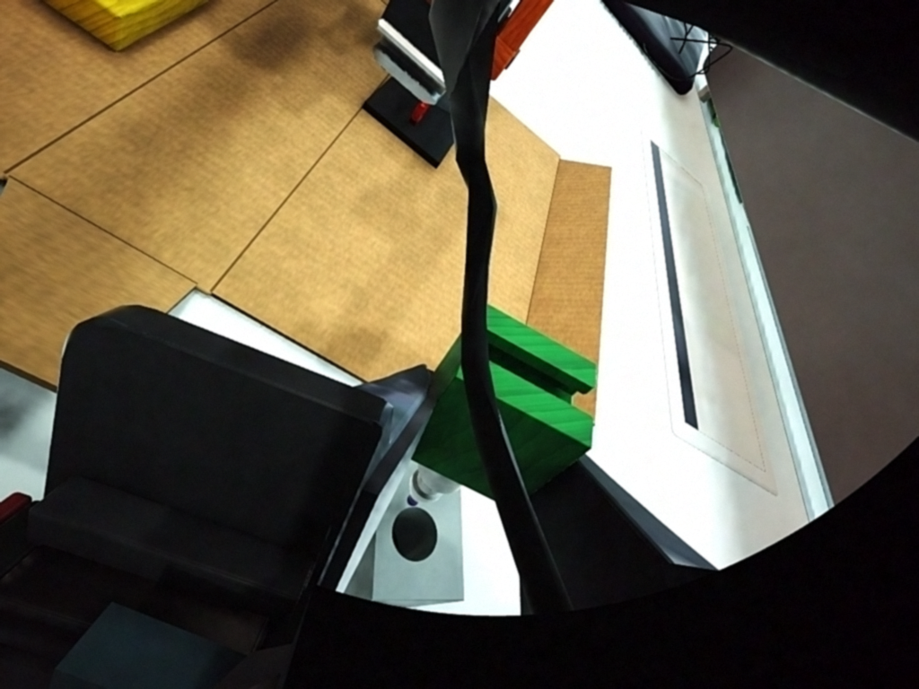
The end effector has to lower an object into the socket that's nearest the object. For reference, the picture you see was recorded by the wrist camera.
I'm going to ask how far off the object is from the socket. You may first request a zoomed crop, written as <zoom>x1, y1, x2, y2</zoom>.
<zoom>320, 400, 570, 650</zoom>
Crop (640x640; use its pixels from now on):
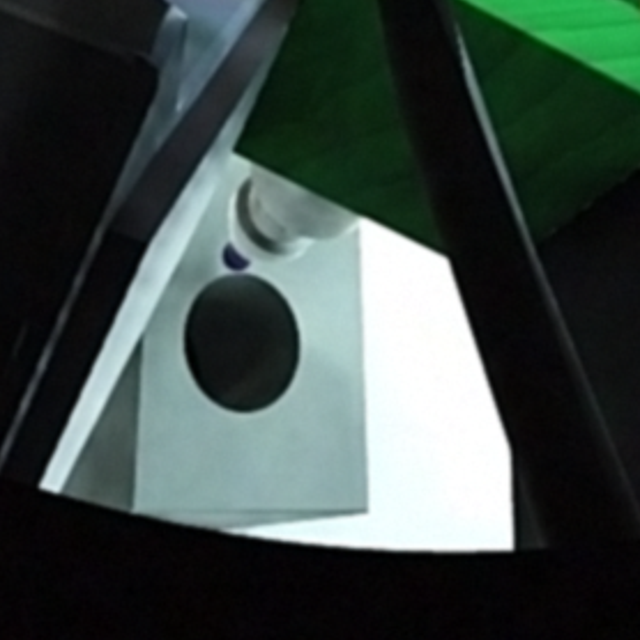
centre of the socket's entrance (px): (243, 341)
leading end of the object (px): (232, 261)
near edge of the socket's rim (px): (187, 363)
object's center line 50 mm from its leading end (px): (427, 51)
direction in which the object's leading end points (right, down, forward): [-0.42, 0.60, 0.68]
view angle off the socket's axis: 30 degrees
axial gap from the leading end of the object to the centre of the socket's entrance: 3.1 mm
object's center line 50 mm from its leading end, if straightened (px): (501, 146)
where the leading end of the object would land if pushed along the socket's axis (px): (219, 266)
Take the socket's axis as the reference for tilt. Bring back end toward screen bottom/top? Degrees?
Toward screen bottom, 12°
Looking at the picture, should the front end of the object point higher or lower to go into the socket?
higher
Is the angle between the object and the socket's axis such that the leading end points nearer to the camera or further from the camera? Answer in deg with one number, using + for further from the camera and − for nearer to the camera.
4
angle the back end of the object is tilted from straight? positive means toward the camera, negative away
+4°
